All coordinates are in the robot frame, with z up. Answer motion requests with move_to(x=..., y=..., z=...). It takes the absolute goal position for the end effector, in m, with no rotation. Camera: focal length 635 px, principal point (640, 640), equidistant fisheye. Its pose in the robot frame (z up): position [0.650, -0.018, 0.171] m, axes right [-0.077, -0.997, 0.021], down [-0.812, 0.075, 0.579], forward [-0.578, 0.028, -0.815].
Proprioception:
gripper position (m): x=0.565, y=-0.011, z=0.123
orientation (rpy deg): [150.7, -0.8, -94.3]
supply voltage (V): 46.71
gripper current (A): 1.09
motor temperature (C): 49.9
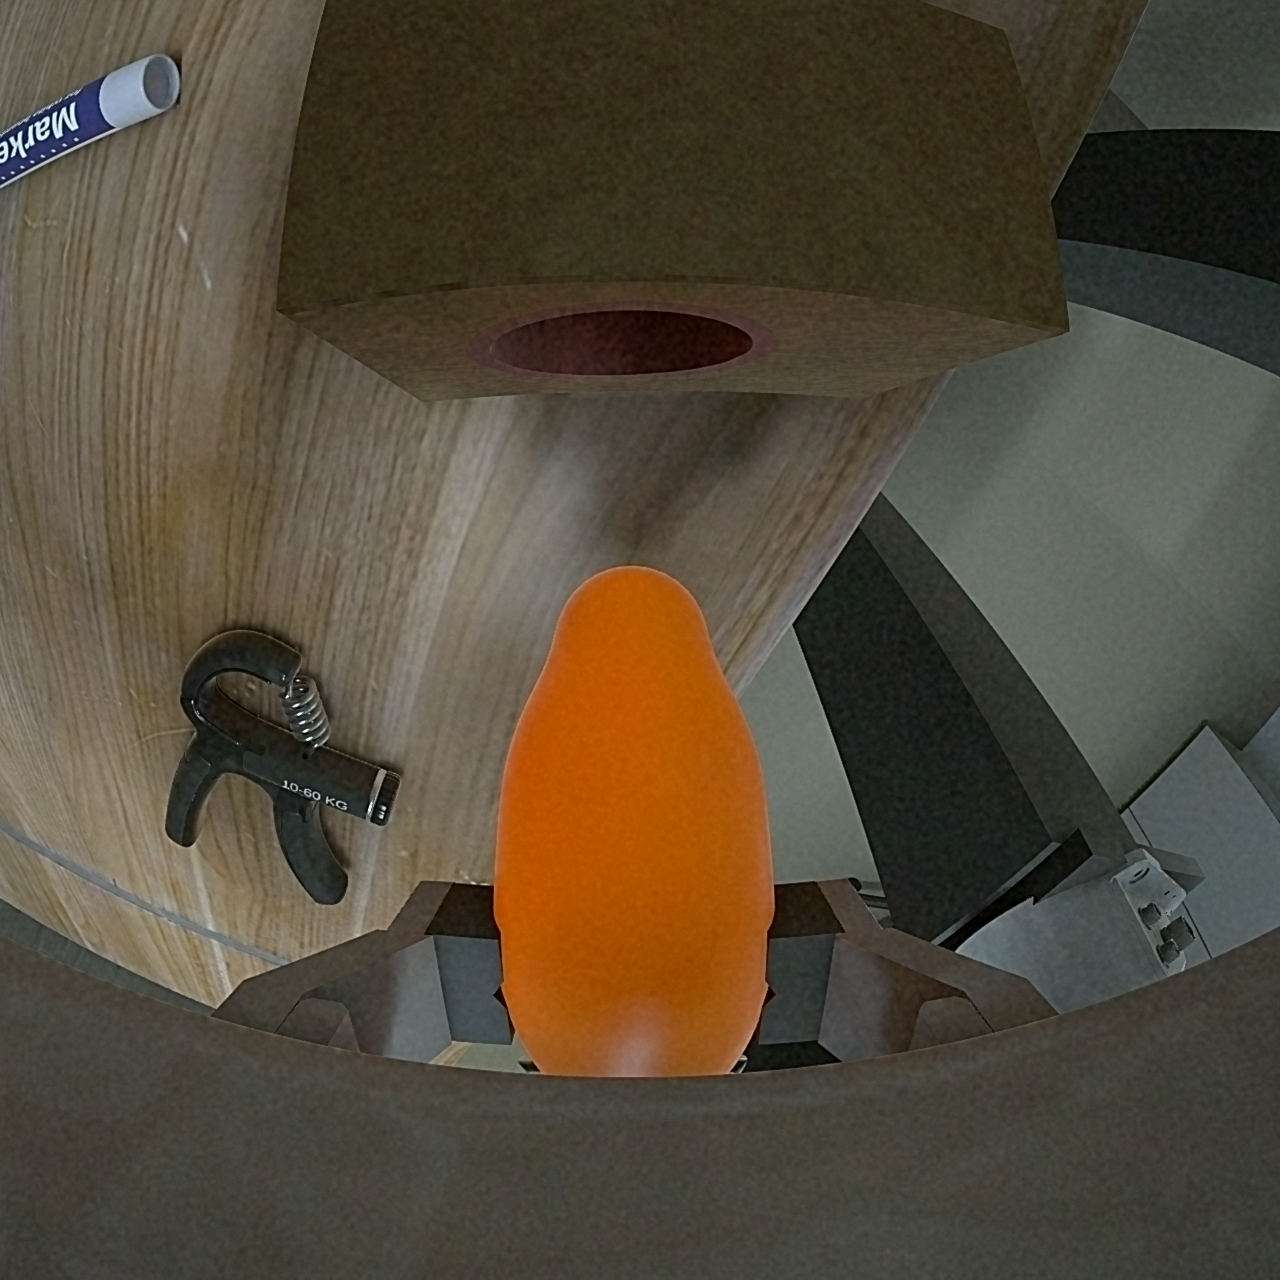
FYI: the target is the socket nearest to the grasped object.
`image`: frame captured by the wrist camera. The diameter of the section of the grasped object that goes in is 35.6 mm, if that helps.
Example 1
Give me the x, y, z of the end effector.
x=0.565, y=-0.011, z=0.123
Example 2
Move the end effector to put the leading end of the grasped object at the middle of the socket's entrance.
move_to(x=0.594, y=-0.012, z=0.110)
